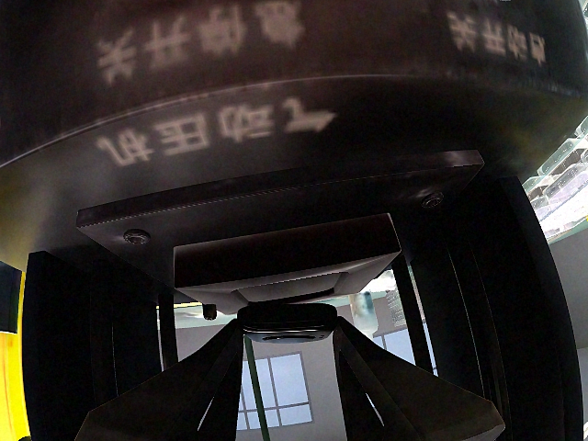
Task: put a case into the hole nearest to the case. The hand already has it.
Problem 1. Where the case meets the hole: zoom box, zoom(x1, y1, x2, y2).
zoom(150, 180, 390, 420)
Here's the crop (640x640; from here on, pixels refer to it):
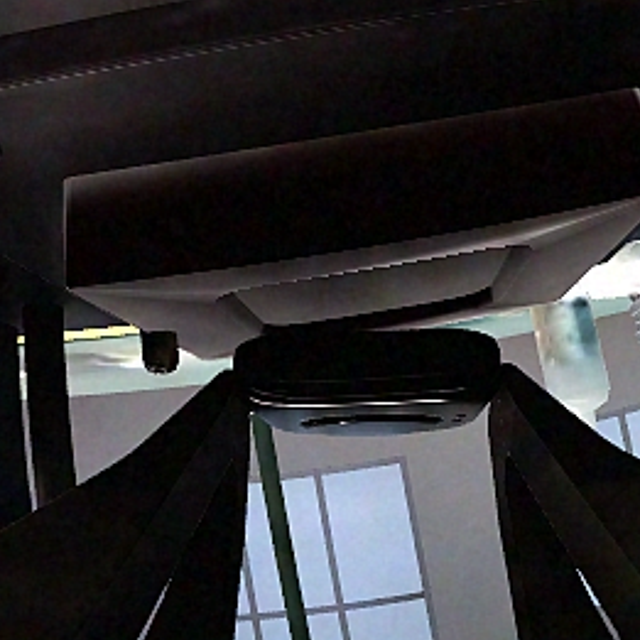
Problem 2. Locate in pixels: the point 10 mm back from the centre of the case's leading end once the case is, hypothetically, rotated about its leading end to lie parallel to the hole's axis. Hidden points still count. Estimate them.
(379, 420)
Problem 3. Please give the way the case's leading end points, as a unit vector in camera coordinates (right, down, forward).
[-0.04, -0.86, 0.51]
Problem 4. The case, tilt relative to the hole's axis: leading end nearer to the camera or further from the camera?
Further
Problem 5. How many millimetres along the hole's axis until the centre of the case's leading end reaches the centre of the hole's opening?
9.7 mm
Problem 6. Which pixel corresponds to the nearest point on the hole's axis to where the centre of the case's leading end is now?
(388, 359)
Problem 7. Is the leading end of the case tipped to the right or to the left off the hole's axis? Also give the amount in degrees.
Right, 7°
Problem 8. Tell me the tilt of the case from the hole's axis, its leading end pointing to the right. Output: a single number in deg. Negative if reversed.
7
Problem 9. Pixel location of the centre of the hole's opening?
(378, 303)
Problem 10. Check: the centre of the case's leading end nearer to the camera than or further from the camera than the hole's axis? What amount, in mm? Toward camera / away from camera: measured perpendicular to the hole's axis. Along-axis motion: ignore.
Hard to tell from this view: probably between 9.0 mm nearer and 1.0 mm further. A closer look or another angle would help.
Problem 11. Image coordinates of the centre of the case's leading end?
(369, 360)
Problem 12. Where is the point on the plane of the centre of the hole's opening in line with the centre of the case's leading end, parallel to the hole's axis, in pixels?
(359, 303)
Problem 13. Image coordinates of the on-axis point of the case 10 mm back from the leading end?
(371, 420)
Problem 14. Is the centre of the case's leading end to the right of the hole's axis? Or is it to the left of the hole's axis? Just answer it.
Left
